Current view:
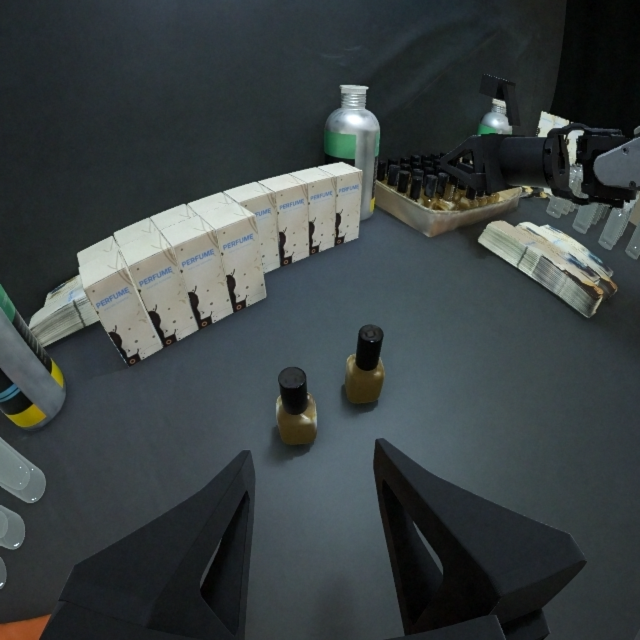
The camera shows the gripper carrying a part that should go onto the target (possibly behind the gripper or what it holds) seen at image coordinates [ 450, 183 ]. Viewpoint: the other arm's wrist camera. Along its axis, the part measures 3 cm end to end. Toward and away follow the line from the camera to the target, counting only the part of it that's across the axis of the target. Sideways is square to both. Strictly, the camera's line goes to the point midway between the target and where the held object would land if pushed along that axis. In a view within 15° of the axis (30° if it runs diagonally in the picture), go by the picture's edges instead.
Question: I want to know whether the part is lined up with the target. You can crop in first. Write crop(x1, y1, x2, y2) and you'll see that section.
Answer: crop(410, 120, 510, 220)
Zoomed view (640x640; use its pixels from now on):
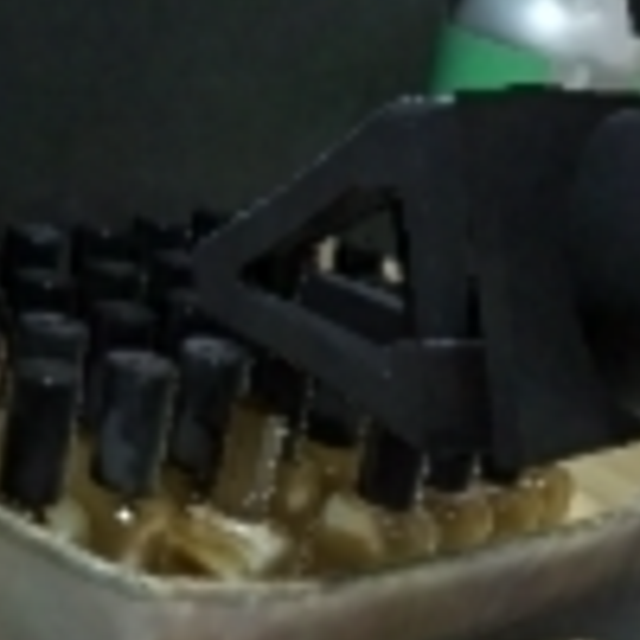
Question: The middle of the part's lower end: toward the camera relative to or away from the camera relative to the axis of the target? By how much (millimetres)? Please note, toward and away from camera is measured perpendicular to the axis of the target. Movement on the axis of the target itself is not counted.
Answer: Can't tell exactly from this view: somewhere between 1.0 mm toward and 18.0 mm away. I'd look again from closer, or from another side.
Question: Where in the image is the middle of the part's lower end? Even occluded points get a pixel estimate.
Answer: [253, 342]
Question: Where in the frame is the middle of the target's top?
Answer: [260, 407]
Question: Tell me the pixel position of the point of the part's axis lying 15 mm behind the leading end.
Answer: [266, 277]
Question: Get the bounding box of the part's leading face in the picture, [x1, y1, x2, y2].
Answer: [217, 328, 289, 356]
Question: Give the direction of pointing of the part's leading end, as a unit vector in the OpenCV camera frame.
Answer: [0.00, 0.69, 0.72]
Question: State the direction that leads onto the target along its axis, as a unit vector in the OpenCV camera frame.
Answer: [0.00, 0.71, 0.70]
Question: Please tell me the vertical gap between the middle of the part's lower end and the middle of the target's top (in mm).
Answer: 13.7 mm
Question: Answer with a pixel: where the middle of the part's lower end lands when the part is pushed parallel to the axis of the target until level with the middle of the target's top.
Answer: [242, 400]
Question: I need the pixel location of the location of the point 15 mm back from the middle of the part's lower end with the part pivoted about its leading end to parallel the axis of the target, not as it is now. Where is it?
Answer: [265, 277]
